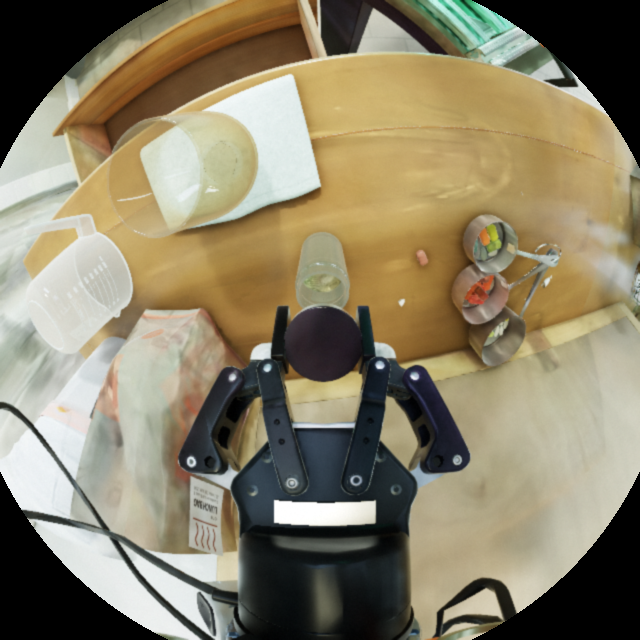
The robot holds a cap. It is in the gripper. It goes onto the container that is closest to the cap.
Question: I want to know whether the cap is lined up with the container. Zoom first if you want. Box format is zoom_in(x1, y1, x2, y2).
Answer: zoom_in(240, 250, 400, 410)
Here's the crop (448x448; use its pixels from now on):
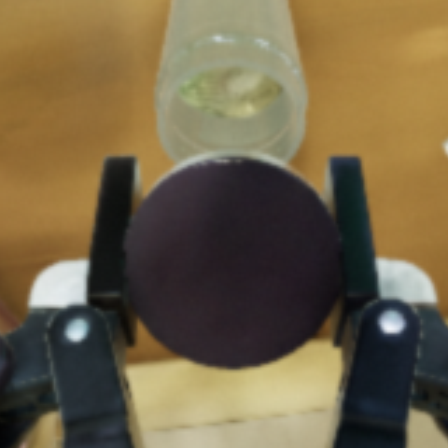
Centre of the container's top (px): [231, 125]
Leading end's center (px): [233, 252]
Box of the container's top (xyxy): [158, 59, 305, 184]
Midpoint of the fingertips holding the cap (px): [233, 176]
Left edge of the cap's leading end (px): [130, 253]
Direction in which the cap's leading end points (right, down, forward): [0.02, -0.19, 0.98]
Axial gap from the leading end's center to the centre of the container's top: 42.6 mm
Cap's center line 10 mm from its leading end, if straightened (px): [233, 286]
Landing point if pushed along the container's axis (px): [231, 141]
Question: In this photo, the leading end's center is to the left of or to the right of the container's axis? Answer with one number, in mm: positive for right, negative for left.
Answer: 0.1
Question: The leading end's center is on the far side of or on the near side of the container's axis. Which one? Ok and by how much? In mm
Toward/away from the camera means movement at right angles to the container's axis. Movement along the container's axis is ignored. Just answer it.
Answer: 4.9 mm to the far side
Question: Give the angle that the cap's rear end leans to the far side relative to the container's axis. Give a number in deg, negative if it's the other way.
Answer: -27
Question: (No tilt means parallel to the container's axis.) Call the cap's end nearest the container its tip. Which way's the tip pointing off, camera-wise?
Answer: Away from the camera.
